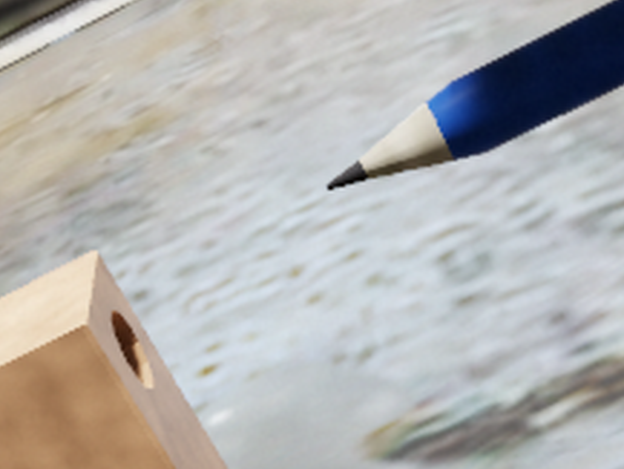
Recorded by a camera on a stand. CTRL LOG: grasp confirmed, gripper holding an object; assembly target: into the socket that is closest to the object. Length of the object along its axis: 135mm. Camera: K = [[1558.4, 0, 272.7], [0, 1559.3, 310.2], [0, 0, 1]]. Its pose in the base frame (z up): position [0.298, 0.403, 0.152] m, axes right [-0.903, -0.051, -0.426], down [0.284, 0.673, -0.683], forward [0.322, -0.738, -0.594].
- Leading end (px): [327, 187]
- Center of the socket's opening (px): [132, 349]
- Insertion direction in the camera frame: [-0.89, 0.44, 0.14]
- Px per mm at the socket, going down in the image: 10.2
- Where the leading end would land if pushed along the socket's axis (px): [107, 297]
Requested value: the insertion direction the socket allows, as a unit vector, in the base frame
[0.97, 0.24, 0.00]
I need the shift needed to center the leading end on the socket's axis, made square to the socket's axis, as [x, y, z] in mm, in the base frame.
[-0.9, 3.4, -4.3]
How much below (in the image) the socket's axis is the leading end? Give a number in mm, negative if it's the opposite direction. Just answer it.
-6
